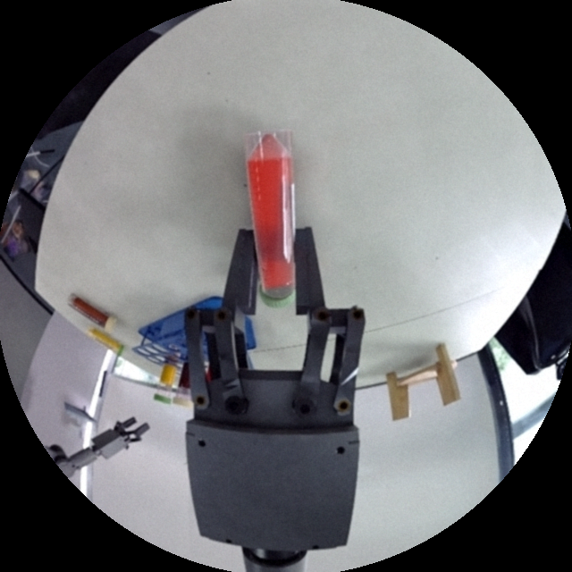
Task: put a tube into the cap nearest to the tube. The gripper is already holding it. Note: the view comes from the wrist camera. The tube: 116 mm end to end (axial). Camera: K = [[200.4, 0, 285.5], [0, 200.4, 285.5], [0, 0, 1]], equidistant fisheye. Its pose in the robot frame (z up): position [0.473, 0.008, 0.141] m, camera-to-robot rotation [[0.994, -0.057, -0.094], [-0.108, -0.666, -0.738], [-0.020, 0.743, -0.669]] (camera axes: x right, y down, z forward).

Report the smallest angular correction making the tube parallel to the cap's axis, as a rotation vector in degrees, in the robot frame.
[5, 0, 4]
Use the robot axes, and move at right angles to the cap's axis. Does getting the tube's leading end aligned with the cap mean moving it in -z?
Yes
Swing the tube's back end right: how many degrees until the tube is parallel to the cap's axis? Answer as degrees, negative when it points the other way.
-5
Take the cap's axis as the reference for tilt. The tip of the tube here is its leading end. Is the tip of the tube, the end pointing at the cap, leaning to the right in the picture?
No
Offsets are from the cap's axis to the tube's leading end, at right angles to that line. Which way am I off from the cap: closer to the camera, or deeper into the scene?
Closer to the camera.
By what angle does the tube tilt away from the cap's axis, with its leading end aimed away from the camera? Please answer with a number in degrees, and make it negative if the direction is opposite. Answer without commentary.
-4
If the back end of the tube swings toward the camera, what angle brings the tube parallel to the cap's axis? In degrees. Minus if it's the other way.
4
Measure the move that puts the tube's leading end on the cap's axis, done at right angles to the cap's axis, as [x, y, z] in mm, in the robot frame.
[-4.6, -0.3, -14.3]
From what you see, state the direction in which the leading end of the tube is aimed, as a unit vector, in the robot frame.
[-0.07, -0.99, 0.11]
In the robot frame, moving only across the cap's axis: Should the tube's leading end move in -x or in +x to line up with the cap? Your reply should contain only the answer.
-x
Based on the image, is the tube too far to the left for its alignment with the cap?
No
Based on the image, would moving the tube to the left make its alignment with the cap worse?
No
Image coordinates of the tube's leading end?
(278,286)
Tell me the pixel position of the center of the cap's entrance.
(276,287)
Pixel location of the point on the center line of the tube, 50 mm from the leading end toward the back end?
(274,231)
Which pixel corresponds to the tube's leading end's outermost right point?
(295,284)
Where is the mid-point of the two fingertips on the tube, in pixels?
(276,239)
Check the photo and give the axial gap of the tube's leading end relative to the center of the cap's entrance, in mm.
16 mm
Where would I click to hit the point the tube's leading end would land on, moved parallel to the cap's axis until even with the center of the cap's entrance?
(281,298)
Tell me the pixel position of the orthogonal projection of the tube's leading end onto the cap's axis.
(274,274)
